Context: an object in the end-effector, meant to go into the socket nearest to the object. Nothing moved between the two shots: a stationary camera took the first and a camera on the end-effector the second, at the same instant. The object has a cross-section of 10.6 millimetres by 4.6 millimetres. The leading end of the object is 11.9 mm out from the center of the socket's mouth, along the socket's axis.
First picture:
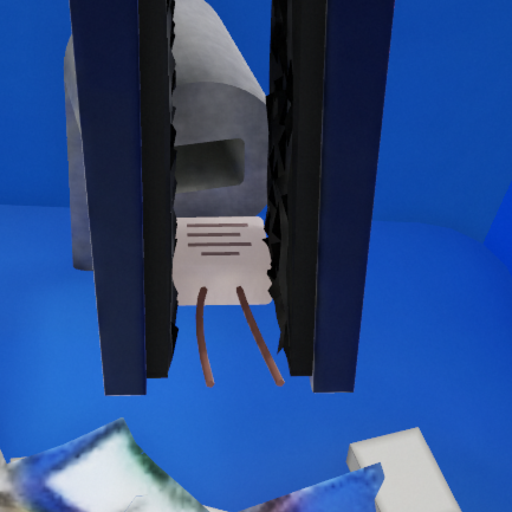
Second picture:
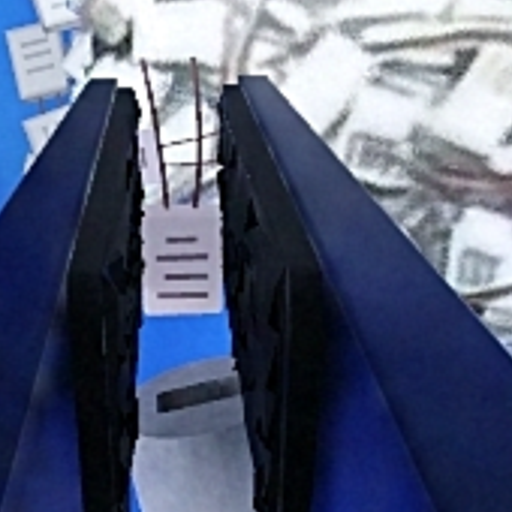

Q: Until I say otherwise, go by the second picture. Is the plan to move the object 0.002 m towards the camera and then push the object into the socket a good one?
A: Not yet. Tilt the object's tail end 11° left and 14° away from the camera, pivoting on its leading end. Then make that move, and push it straight in.
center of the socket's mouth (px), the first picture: (193, 167)
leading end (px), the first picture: (216, 234)
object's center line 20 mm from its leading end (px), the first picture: (223, 309)
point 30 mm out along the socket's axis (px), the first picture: (261, 321)
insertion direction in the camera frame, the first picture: [-0.23, -0.55, 0.80]
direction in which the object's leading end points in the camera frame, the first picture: [-0.02, -0.35, 0.93]
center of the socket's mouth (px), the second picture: (202, 392)
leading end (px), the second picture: (182, 307)
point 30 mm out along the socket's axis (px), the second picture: (150, 181)
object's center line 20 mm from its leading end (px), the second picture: (180, 170)
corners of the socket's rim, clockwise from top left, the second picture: (156, 393), (244, 372), (250, 392), (156, 414)
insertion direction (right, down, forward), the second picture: [0.23, 0.97, 0.13]
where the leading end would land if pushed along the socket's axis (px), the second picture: (202, 387)
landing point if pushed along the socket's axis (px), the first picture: (192, 179)
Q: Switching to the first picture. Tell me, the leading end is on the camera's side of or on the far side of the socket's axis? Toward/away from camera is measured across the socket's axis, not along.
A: far side
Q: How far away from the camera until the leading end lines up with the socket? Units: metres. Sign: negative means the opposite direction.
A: -0.002
